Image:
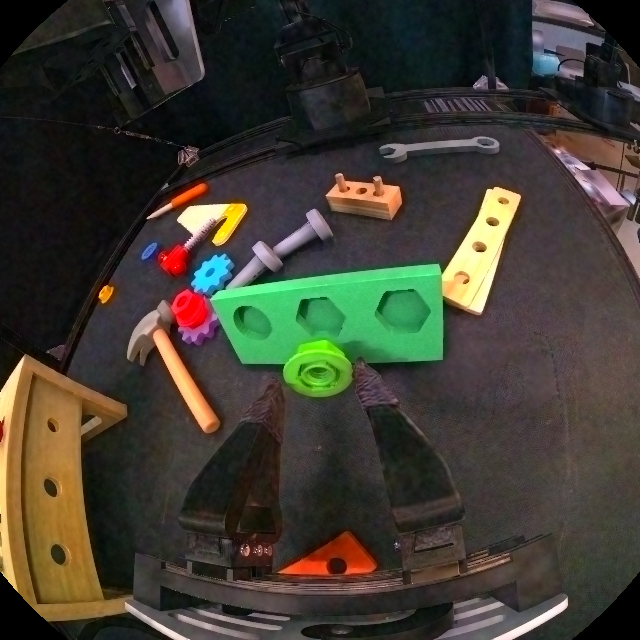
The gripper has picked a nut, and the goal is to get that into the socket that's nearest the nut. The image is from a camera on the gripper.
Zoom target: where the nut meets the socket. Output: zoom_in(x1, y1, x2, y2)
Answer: zoom_in(280, 280, 410, 410)
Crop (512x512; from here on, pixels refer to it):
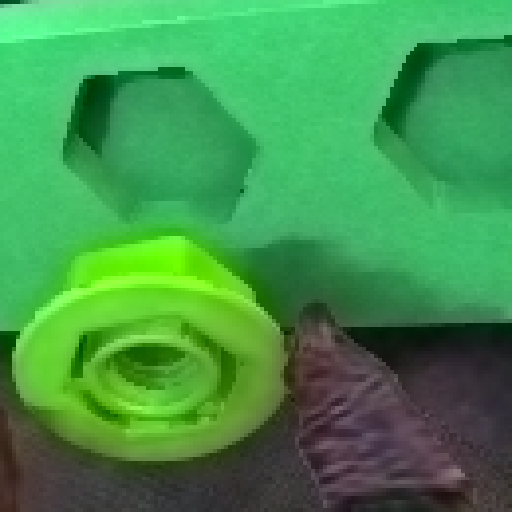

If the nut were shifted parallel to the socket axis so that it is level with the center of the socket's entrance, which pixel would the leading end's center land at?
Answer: (201, 181)

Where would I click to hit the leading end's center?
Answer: (152, 309)

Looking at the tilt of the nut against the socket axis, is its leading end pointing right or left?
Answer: left

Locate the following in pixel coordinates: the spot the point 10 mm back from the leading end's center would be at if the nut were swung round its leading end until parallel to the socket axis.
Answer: (132, 362)

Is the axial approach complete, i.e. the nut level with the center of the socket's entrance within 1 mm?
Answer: no

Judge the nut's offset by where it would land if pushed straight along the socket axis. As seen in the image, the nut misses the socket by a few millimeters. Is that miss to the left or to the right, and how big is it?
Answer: To the right, 7.8 mm

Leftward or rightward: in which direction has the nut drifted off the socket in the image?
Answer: Rightward

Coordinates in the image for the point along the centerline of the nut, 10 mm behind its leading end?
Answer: (151, 365)

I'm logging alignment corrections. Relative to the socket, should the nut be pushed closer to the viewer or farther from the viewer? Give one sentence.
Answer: It should be pushed closer to the viewer.

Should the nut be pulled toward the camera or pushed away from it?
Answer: pulled

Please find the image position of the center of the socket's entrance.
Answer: (157, 152)

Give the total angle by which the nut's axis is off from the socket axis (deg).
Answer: 14
